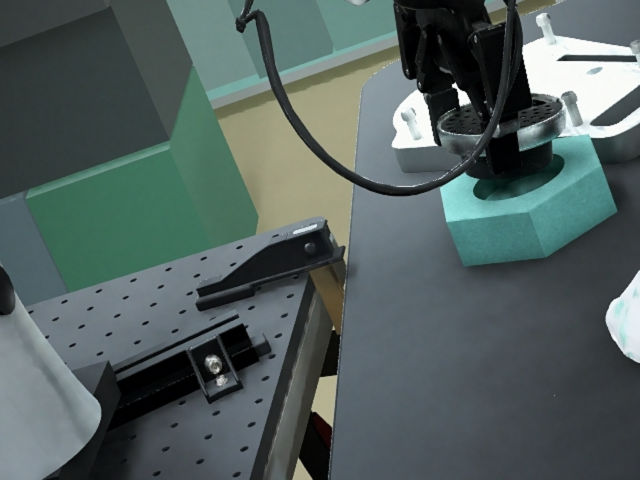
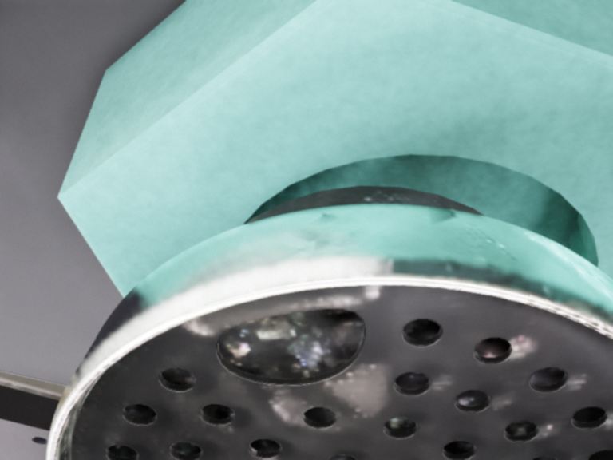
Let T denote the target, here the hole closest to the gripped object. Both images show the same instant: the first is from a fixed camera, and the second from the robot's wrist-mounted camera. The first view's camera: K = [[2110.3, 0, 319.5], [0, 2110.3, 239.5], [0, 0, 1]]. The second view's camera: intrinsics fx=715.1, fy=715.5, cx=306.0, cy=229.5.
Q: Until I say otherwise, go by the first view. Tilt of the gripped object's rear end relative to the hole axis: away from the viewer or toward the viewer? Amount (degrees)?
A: Away, 4°

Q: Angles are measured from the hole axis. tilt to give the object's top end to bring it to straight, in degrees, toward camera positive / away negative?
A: +4°

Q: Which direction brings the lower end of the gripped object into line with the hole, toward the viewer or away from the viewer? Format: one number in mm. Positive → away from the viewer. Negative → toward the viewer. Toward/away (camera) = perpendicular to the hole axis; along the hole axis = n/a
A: -6.8

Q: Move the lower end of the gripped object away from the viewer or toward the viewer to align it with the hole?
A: Toward

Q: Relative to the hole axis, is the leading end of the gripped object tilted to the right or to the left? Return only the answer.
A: Left

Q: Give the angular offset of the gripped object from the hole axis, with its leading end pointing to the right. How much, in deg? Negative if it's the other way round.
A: -11
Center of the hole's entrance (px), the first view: (518, 176)
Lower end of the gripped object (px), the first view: (508, 164)
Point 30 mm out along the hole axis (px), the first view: (504, 138)
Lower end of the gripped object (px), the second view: (367, 326)
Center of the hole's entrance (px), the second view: (407, 286)
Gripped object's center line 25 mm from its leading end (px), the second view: (370, 444)
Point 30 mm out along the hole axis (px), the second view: (416, 439)
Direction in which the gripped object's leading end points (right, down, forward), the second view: [0.05, -0.61, 0.79]
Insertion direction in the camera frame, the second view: [0.05, -0.75, 0.66]
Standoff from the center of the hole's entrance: 8.4 mm
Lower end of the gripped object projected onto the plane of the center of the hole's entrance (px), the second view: (366, 289)
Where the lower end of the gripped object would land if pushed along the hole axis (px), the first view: (512, 174)

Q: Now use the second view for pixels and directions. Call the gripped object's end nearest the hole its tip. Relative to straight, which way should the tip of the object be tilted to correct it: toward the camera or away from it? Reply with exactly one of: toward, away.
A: toward

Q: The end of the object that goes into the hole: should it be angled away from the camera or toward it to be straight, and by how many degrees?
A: Toward the camera, 11°

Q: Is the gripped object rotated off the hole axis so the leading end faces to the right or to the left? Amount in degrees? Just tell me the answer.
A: Left, 1°

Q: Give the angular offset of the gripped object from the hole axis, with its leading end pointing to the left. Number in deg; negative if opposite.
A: 1
